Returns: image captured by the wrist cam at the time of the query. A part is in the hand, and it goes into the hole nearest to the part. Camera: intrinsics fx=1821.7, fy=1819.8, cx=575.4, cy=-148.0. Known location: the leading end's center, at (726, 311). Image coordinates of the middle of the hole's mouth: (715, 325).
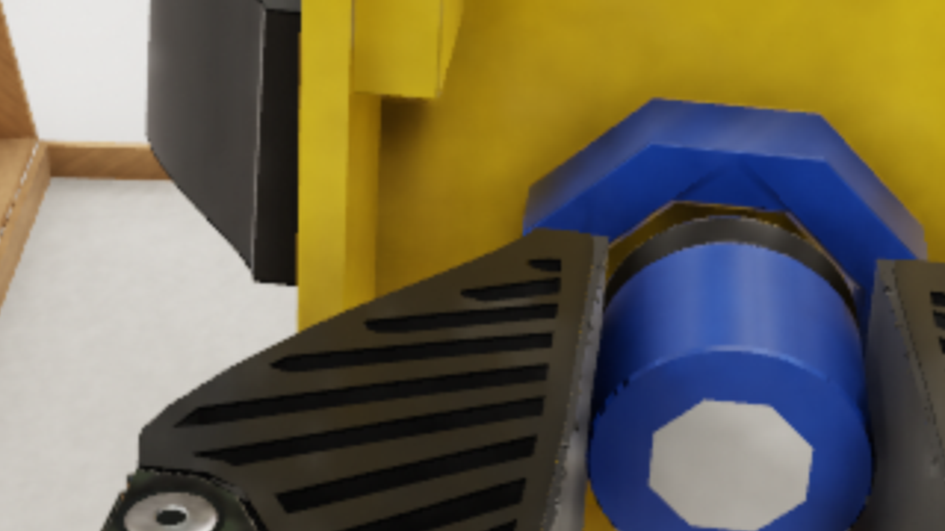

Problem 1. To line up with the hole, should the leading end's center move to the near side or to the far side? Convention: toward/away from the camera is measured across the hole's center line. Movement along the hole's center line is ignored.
Far side
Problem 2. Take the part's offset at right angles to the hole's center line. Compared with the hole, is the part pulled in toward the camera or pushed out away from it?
Pulled in
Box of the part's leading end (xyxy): [605, 207, 849, 410]
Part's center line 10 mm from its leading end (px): (728, 386)
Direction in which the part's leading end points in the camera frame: [0.06, -0.37, 0.93]
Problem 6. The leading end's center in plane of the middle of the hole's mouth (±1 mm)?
No
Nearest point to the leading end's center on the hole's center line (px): (716, 356)
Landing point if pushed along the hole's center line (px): (726, 281)
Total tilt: 0.2 degrees
